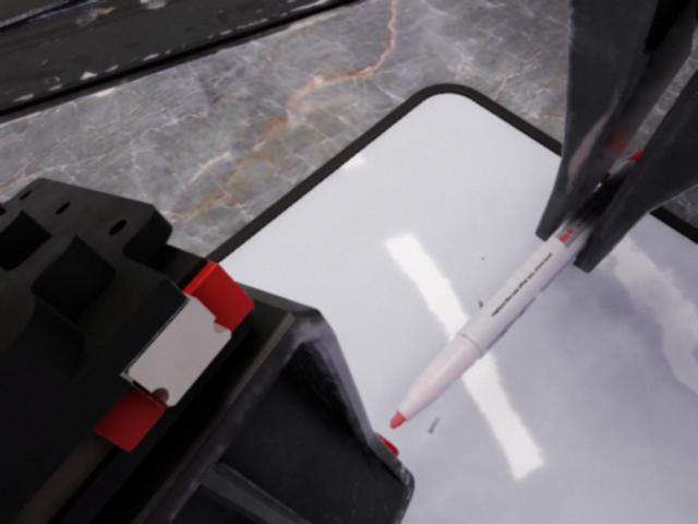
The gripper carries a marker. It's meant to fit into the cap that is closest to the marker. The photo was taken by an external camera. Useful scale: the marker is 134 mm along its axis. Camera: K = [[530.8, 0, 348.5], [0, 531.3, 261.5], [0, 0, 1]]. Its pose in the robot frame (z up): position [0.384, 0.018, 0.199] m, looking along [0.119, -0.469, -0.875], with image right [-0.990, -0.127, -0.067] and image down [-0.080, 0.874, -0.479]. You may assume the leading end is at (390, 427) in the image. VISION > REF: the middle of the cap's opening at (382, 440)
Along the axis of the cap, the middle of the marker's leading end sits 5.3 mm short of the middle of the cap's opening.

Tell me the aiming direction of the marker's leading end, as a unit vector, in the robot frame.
[0.61, 0.79, 0.07]
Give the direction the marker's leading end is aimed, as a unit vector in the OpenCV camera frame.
[-0.71, 0.61, -0.35]
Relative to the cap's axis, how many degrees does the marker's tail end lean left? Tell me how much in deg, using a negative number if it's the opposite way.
-10
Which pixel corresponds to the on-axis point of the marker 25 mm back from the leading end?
(450, 364)
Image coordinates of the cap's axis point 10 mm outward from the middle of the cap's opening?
(403, 407)
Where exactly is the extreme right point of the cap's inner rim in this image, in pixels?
(396, 451)
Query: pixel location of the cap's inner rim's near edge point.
(383, 437)
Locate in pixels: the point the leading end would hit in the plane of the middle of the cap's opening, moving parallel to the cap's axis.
(379, 444)
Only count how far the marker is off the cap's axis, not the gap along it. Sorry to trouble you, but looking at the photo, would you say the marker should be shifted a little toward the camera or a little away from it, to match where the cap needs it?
toward
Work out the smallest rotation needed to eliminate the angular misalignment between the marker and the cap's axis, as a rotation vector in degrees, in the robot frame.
[-3, 1, 9]
